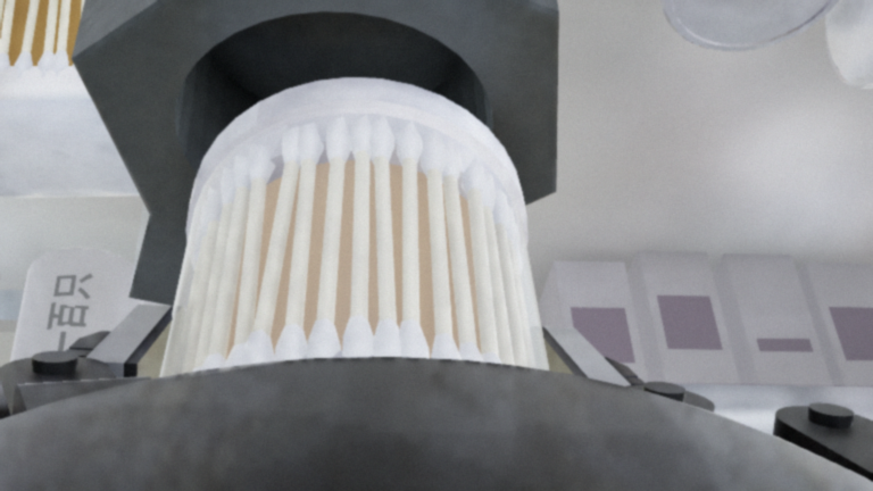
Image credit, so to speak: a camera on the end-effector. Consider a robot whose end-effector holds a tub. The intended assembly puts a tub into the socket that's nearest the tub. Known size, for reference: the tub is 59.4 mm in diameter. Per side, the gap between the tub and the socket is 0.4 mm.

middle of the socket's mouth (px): (335, 133)
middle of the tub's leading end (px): (359, 218)
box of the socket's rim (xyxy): [175, 11, 492, 229]
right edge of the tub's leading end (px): (522, 220)
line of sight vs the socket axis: 47 degrees
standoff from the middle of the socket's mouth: 20 mm
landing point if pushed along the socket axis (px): (359, 137)
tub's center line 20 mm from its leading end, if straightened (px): (359, 310)
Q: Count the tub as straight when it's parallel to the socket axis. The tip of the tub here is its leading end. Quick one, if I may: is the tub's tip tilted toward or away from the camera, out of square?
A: Away
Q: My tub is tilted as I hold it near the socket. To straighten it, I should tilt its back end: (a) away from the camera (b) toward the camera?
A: a
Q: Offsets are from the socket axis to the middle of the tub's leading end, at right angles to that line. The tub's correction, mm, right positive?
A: -4 mm
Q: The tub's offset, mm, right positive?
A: 4 mm
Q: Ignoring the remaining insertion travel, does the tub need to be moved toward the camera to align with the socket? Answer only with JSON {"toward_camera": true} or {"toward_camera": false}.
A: {"toward_camera": true}
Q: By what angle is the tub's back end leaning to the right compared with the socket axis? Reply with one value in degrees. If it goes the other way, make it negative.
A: -1
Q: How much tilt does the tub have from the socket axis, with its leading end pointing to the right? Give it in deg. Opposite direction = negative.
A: 1
